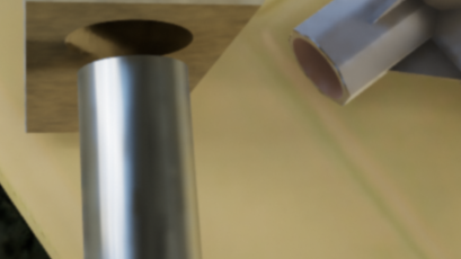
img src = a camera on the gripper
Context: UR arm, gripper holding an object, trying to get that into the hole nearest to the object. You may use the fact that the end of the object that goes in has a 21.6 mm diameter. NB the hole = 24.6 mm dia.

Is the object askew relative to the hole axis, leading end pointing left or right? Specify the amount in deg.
1 degree left

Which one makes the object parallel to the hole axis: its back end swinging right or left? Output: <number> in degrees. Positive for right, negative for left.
-1

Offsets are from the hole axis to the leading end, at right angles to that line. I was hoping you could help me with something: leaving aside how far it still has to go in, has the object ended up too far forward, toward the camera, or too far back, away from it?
back

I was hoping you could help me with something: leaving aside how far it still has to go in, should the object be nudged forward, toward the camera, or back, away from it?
forward
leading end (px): (132, 70)
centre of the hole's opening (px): (129, 41)
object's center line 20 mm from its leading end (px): (138, 172)
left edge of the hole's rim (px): (64, 43)
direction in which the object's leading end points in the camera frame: [-0.07, -0.96, 0.27]
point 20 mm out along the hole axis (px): (133, 143)
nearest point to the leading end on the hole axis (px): (130, 64)
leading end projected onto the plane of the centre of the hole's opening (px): (131, 46)
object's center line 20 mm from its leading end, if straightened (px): (136, 172)
